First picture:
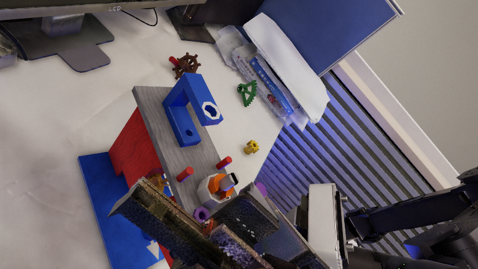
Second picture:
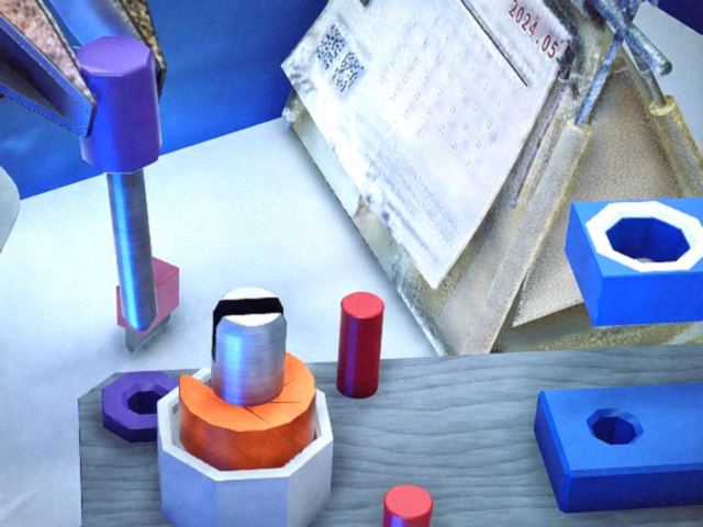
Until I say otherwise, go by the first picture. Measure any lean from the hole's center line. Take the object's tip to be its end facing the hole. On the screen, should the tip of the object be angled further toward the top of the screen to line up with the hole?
No
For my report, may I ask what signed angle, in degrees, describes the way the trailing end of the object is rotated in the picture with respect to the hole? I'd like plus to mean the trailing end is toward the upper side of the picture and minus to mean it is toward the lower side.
-3.9°
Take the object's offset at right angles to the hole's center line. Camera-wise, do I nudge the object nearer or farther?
nearer
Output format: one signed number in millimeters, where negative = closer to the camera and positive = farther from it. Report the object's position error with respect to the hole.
2.3
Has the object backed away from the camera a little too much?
Yes
